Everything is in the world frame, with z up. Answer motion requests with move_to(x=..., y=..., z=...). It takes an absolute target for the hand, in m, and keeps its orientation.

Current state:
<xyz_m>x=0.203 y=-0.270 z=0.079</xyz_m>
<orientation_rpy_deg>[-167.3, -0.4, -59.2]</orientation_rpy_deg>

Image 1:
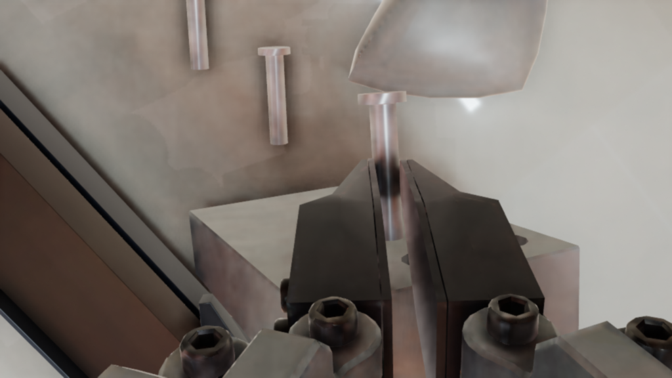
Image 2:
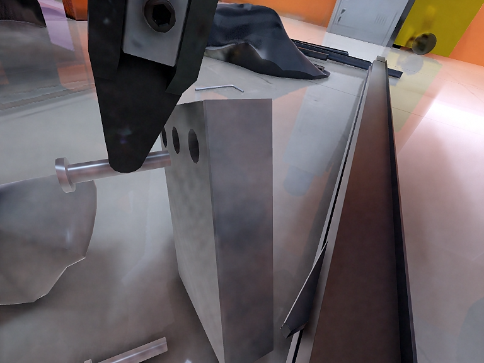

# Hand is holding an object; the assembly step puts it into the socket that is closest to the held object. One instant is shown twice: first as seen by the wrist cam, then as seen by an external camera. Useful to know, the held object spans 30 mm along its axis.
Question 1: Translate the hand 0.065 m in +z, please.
move_to(x=0.203, y=-0.270, z=0.144)
